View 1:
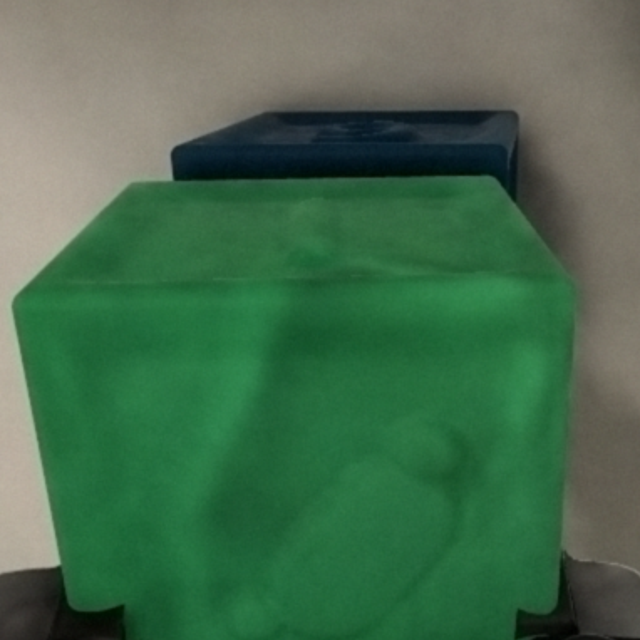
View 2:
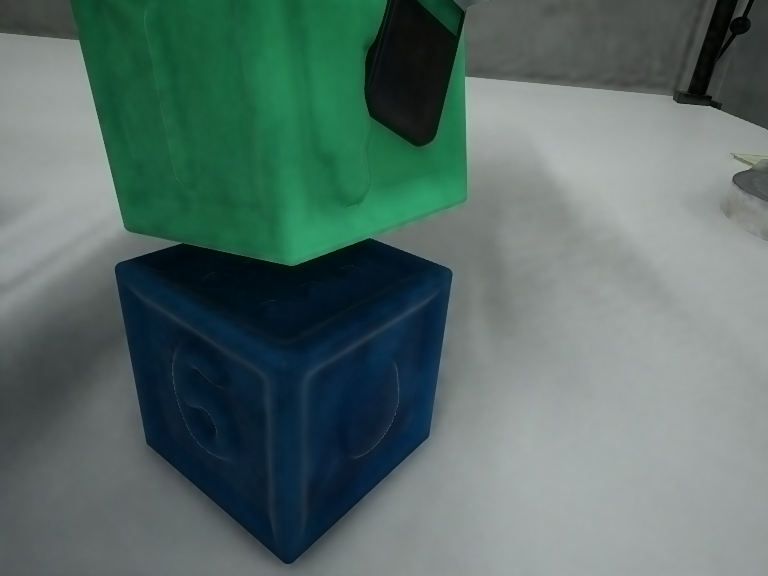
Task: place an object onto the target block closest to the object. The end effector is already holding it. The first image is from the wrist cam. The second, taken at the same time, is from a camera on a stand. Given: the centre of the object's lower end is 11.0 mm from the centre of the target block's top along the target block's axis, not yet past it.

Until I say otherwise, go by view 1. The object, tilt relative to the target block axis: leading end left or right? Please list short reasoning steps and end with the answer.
Leading end at [323, 346]
50 mm back along its center line: [312, 514]
If it were straight, that would be at [220, 504]
The difference has a component of 89.0 px right
At about 8.91 px/mm, that's 89.0 / 8.91 = 10.0 mm
Its back end leans asin(10.0 / 50) = 12° that way, so its leading end points left
Answer: Left
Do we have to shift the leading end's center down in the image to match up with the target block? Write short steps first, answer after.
Leading end at [323, 346], target block at [341, 311]
Gap along the axis ≈ 11.0 mm
Pushed straight on, it lands at [338, 324]
Its miss has a component of 13.2 px down in the image
Scale that way ≈ 5.63 px/mm
Offset = 13.2 / 5.63 = 2.3 mm
Answer: No
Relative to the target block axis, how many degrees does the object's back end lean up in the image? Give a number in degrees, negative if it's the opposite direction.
-1
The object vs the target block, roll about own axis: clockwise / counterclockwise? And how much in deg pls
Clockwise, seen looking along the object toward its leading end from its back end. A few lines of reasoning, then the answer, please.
Across its leading end, its midline runs from [148, 352] to [494, 341]
Matched to the target block, that would run from [149, 354] to [494, 338]
So it's rolled about 1° clockwise
Answer: Clockwise, 1°
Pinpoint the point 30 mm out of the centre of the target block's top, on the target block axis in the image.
[296, 378]
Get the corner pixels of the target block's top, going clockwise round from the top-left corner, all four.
[164, 145], [507, 145], [502, 462], [201, 449]
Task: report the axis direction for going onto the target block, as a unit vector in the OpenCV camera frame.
[0.12, -0.37, 0.92]
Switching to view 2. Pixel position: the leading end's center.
[300, 217]
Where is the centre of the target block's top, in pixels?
[290, 265]
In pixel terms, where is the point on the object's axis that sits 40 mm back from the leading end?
[276, 17]
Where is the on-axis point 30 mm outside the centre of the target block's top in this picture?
[290, 131]
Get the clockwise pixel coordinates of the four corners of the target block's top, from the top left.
[110, 262], [294, 205], [456, 267], [284, 367]
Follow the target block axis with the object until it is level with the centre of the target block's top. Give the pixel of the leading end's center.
[300, 262]
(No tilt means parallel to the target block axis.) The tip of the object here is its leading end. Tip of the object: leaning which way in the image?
Right
